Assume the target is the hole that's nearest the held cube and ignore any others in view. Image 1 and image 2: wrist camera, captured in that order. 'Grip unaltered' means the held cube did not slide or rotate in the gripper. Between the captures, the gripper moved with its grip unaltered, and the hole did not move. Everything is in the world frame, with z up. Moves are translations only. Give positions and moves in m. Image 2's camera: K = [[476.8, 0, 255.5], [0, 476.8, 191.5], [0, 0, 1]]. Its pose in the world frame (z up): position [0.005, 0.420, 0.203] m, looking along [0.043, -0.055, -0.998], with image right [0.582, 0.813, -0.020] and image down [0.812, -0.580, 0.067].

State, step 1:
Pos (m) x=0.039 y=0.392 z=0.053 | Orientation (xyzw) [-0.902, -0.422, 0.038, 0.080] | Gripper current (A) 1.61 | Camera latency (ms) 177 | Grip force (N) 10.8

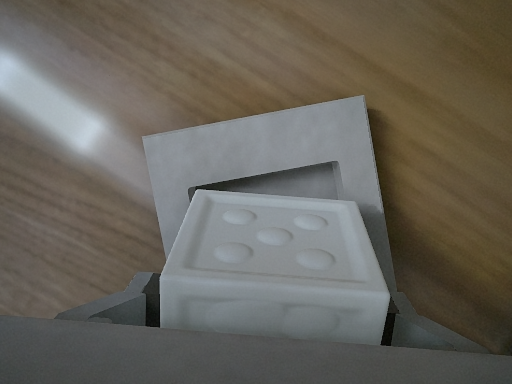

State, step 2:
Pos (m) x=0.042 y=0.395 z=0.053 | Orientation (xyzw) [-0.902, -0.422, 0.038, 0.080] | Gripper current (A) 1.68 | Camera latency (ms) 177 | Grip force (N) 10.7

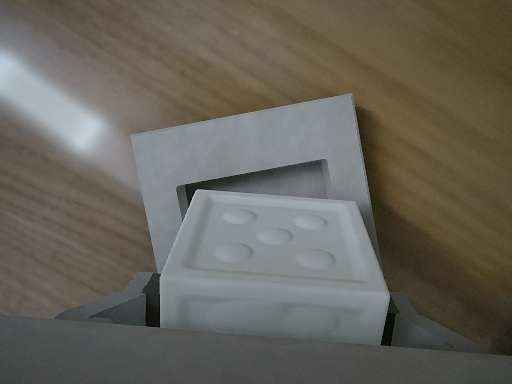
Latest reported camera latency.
177 ms
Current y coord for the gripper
0.395 m
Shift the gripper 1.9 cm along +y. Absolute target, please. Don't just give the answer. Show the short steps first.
Now at x=0.042 y=0.395 z=0.053
Move by x=0.000 y=0.019 z=0.000
x: 0.042 + 0.000 = 0.042
y: 0.395 + 0.019 = 0.414
z: 0.053 + 0.000 = 0.053
=> x=0.042 y=0.414 z=0.053
